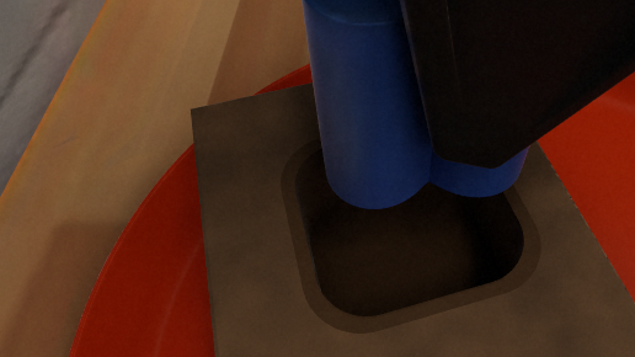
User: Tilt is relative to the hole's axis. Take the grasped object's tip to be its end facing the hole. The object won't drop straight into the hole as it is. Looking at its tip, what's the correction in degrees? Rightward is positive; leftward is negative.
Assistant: +1.7°

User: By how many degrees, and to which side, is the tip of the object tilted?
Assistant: 1.7° to the left

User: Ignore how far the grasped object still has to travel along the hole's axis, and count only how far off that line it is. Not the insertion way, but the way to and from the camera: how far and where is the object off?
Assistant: 15.2 mm too far from the camera

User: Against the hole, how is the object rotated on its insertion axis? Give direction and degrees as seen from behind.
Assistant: Clockwise 8.6°

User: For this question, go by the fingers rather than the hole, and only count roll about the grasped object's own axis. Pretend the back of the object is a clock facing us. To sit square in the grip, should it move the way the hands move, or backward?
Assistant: It should move backward, 5.6°.

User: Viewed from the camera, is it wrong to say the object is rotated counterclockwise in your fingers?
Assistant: Yes

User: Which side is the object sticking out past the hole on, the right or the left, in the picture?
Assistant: right

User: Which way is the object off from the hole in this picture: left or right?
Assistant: right
